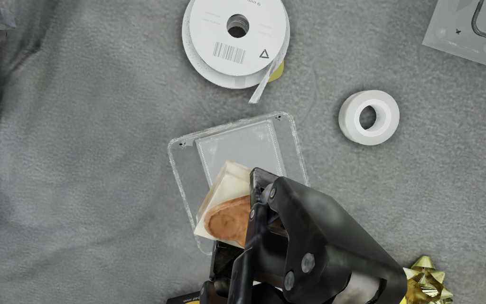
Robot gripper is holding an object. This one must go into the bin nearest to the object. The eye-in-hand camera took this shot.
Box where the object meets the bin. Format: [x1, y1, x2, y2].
[130, 40, 370, 280]
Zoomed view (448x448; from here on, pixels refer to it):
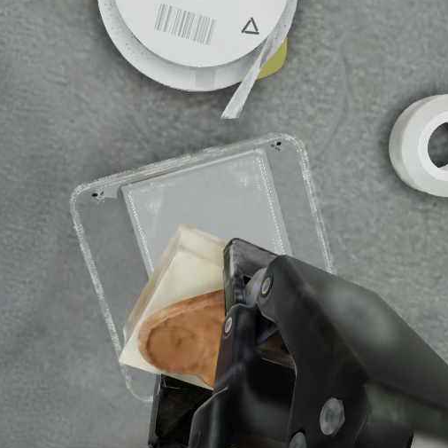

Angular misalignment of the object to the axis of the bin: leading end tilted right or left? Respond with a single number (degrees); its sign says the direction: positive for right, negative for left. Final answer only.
0

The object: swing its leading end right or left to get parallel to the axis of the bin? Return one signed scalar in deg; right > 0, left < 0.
0

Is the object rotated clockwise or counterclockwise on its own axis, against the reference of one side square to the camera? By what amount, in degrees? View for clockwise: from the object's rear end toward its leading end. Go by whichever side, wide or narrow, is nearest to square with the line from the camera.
29° clockwise

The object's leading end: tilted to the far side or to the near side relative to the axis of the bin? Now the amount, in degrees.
20° to the near side

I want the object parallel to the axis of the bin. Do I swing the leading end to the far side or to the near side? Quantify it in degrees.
20° to the far side

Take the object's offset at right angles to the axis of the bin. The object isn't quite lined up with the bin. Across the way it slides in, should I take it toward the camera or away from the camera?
toward

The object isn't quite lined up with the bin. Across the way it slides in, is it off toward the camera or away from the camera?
away
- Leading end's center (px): (213, 300)
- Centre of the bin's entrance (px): (212, 272)
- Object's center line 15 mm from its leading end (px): (215, 328)
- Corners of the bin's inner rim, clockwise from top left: (71, 195), (292, 133), (346, 345), (138, 401)
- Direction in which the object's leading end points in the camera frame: [-0.04, -0.49, 0.87]
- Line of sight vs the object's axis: 39°
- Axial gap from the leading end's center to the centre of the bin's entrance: 33 mm
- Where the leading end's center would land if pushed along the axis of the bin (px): (212, 275)
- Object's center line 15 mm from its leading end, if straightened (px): (214, 315)
